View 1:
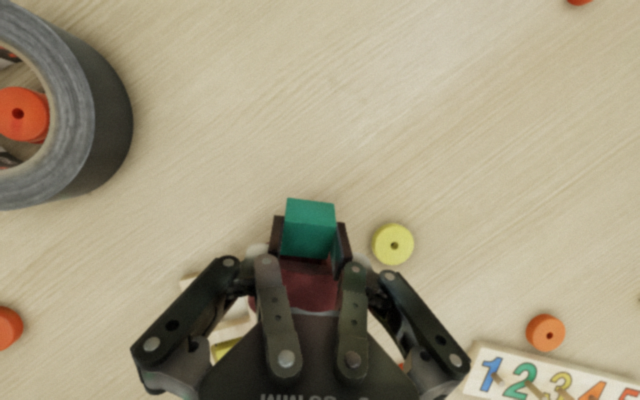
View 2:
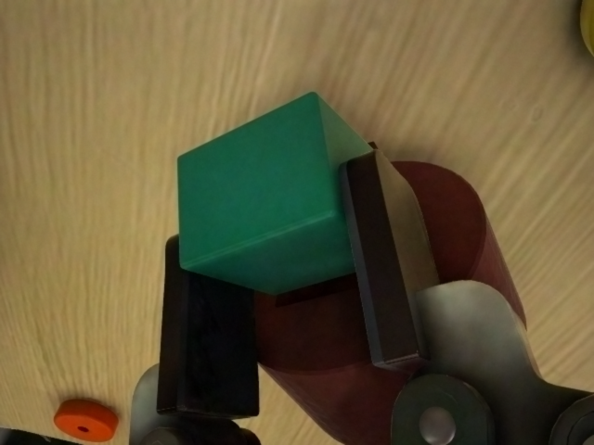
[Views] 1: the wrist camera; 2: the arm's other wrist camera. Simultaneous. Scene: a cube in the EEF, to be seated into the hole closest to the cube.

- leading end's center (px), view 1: (303, 244)
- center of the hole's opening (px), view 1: (301, 255)
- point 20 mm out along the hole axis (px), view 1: (306, 229)
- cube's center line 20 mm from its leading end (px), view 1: (308, 224)
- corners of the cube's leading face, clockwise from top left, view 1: (282, 230), (325, 235), (327, 260), (279, 255)
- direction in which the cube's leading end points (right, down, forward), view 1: [-0.18, 0.79, 0.59]
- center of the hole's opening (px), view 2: (344, 250)
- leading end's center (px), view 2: (327, 228)
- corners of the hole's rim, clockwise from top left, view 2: (289, 232), (411, 194), (416, 273), (274, 308)
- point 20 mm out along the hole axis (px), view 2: (305, 190)
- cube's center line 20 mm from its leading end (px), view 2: (280, 201)
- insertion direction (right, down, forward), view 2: [0.48, 0.69, 0.54]
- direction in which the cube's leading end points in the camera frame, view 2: [0.52, 0.28, 0.80]
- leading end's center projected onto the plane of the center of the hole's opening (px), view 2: (343, 252)
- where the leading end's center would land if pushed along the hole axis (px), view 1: (301, 256)

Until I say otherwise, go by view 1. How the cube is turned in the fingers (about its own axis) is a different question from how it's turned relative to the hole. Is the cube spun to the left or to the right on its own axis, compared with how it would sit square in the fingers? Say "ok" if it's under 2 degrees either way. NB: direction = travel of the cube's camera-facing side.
ok

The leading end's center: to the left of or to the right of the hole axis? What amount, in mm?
left, 0.1 mm

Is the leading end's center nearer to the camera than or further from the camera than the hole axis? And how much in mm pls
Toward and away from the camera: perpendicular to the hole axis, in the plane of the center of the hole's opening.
nearer, 0.8 mm

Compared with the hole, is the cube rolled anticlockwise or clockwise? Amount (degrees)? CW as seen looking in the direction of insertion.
0 degrees

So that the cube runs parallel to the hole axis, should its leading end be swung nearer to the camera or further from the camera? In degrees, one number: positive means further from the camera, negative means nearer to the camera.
-28
